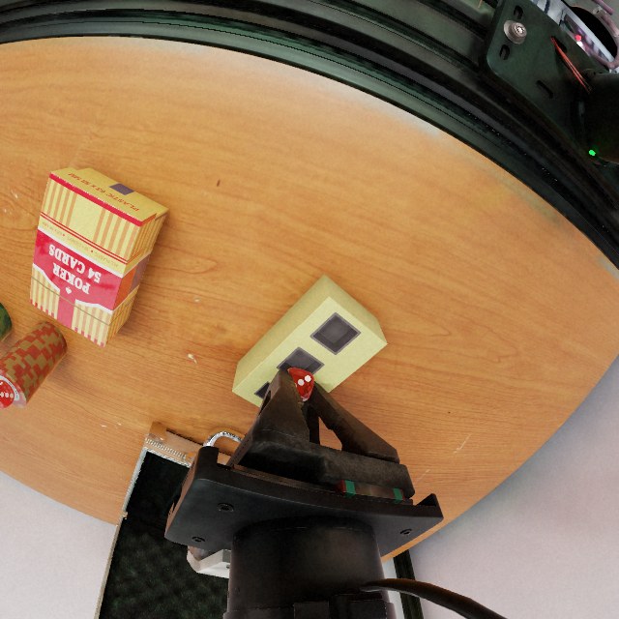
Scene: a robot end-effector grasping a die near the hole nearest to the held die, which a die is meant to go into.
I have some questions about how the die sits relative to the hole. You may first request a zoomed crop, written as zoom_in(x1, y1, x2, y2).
zoom_in(250, 320, 350, 420)
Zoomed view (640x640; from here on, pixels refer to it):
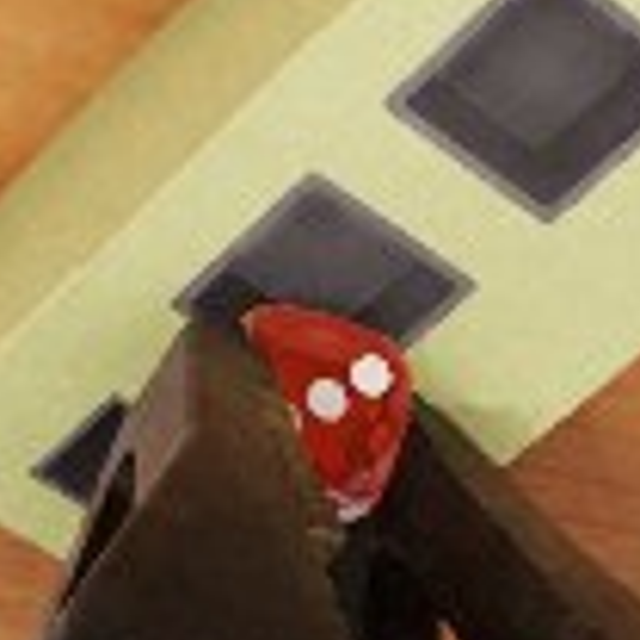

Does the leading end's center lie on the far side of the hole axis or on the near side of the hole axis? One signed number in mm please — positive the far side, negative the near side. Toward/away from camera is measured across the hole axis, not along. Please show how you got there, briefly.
Leading end at (324, 336), hole at (323, 296)
Gap along the axis ≈ 5.7 mm
Pushed straight in, it lands at (323, 298)
Its miss has a component of 2.3 px to the far side
Scale that way ≈ 7.93 px/mm
Offset = 2.3 / 7.93 = 0.3 mm
Final answer: +0.3

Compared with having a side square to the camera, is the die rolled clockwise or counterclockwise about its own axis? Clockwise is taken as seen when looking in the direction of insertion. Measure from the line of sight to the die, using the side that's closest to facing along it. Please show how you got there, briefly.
Across its leading end, its midline runs from (247, 310) to (400, 361)
Square to the camera, that would run from (244, 314) to (404, 357)
So it's rolled about 12° clockwise
Final answer: clockwise

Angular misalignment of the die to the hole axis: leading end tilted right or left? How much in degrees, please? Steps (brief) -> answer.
Leading end at (324, 336)
10 mm back along its center line: (298, 435)
If it were straight, that would be at (326, 408)
The difference has a component of 30.0 px left
At about 10.81 px/mm, that's 30.0 / 10.81 = 2.8 mm
Its rear end leans asin(2.8 / 10) = 16° that way, so its leading end points right
Final answer: 16° right

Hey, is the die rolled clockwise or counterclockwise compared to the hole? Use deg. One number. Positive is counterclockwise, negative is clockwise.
+21

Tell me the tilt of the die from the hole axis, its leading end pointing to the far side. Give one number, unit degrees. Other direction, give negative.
-32

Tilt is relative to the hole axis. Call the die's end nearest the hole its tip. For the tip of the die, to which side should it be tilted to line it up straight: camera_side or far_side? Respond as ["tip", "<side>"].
["tip", "far_side"]
